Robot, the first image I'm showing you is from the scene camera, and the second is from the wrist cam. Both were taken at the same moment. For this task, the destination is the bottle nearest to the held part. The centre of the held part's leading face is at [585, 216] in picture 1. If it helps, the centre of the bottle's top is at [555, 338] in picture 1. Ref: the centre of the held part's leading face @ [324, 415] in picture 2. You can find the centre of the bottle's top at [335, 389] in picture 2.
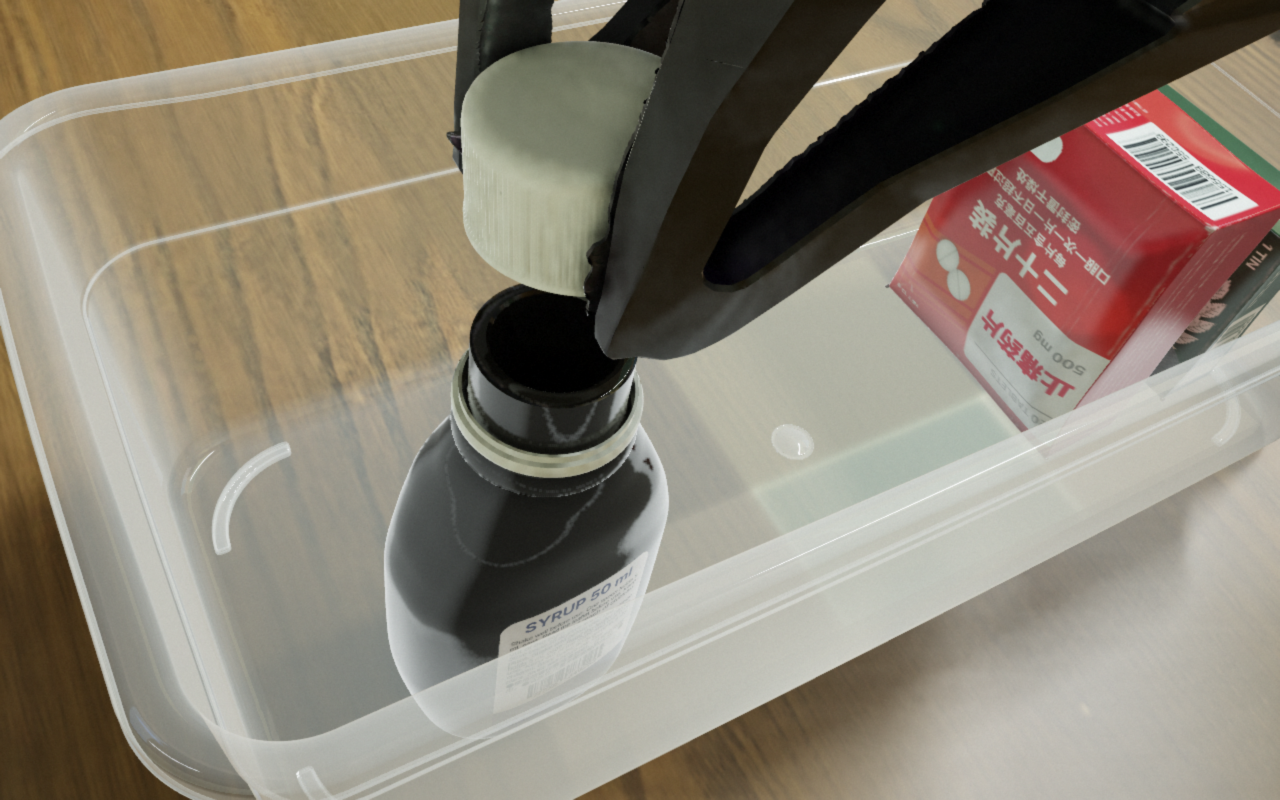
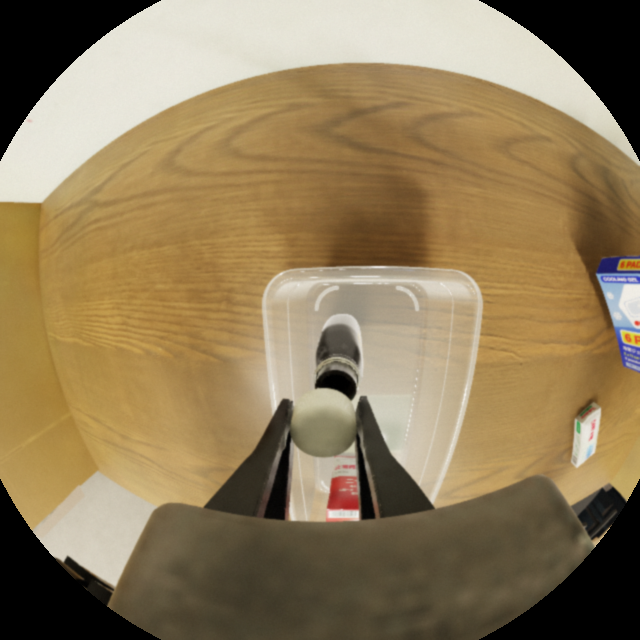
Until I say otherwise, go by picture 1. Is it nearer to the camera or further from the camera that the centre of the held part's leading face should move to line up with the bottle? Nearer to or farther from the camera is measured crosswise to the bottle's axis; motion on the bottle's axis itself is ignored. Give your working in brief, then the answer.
Picture 1: leading end at [585, 216], bottle at [555, 338]
Picture 2: leading end at [324, 415], bottle at [335, 389]
Let g be the gap along the axis, d the offset away from picture 1's camera, and s the offset to the right in picture 1
s ≈ 1.7 mm
In picture 1 it looks 15.3 mm out along the axis: 0.66 g + 0.75 d - 0.01 s = 15.3
In picture 2 it looks -3.3 mm across the axis (right is positive): 0.91 d - 0.41 s = -3.3
Solving: g = 26.5 mm, d = -2.9 mm
=> Further
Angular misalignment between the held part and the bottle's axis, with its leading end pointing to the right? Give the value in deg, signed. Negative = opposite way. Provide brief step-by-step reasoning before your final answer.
Leading end at [585, 216]
10 mm back along its center line: [588, 147]
If it were straight, that would be at [595, 152]
The difference has a component of 7.2 px to the left
At about 8.69 px/mm, that's 7.2 / 8.69 = 0.8 mm
Its rear end leans asin(0.8 / 10) = 5° that way, so its leading end points to the right
=> 5
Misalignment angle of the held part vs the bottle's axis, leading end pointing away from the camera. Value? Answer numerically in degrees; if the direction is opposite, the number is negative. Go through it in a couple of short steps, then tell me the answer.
If it were straight, the held part would be seen about 48° from end-on
It's seen about 52° from end-on
Its rear end leans 52 - 48 = 4° further from the camera, so its leading end points nearer to the camera
=> -4
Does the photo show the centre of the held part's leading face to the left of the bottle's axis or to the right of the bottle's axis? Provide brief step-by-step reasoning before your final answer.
Leading end at [585, 216], bottle at [555, 338]
Gap along the axis ≈ 26.7 mm
Pushed straight on, it lands at [565, 355]
Its miss has a component of 12.0 px to the right
Scale that way ≈ 7.03 px/mm
Offset = 12.0 / 7.03 = 1.7 mm
=> Right
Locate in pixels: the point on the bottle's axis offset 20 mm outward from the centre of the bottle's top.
[568, 237]
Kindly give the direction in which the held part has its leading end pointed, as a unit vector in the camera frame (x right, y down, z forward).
[-0.07, 0.67, 0.74]
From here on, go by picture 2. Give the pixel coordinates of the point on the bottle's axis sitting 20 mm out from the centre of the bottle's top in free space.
[332, 408]
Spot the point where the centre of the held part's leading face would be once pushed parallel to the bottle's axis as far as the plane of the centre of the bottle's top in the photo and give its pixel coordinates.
[329, 389]
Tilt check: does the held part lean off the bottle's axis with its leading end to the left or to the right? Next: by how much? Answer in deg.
5 deg left
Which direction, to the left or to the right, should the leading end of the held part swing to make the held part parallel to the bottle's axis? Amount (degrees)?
5 deg right
